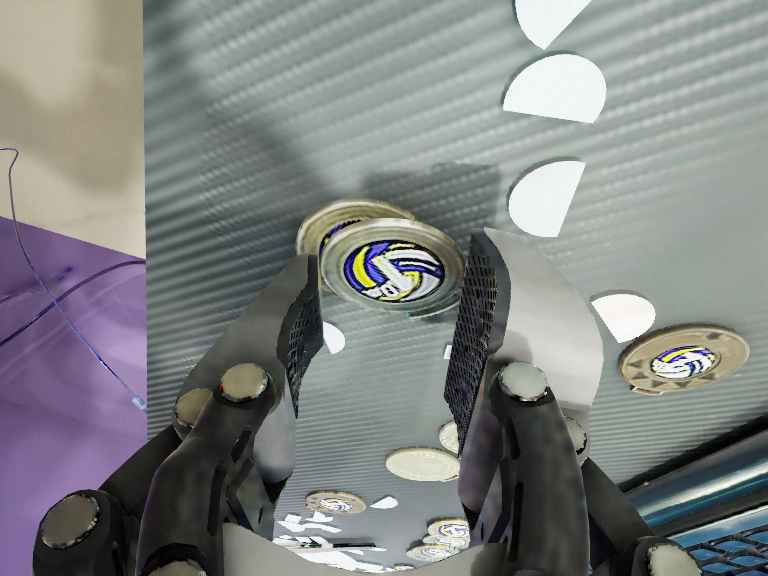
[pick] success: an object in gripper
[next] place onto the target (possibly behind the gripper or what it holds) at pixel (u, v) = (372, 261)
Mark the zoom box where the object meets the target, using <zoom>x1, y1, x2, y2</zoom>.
<zoom>230, 120, 550, 440</zoom>
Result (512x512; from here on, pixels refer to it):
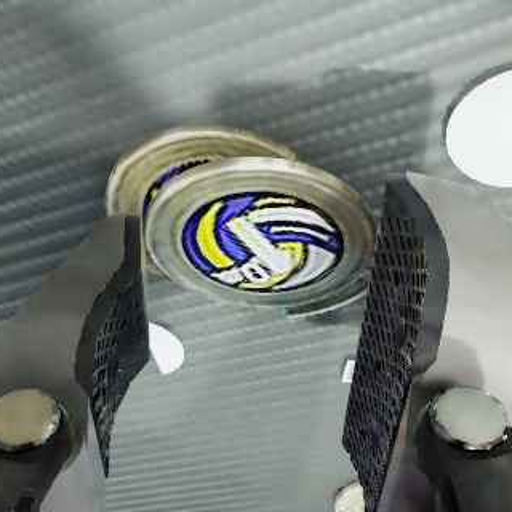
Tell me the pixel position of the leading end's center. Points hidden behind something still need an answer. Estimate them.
(267, 242)
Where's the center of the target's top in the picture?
(227, 225)
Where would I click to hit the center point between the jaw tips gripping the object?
(259, 233)
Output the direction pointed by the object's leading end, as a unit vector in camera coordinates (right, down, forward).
[0.06, -0.81, 0.58]
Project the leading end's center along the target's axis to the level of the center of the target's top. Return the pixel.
(268, 226)
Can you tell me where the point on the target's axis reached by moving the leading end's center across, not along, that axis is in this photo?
(224, 242)
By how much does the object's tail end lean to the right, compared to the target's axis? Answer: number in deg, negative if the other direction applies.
2
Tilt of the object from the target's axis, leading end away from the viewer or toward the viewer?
Toward
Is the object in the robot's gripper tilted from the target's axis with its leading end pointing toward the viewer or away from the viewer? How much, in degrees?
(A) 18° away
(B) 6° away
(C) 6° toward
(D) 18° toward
C
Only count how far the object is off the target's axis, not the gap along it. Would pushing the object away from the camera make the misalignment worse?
No
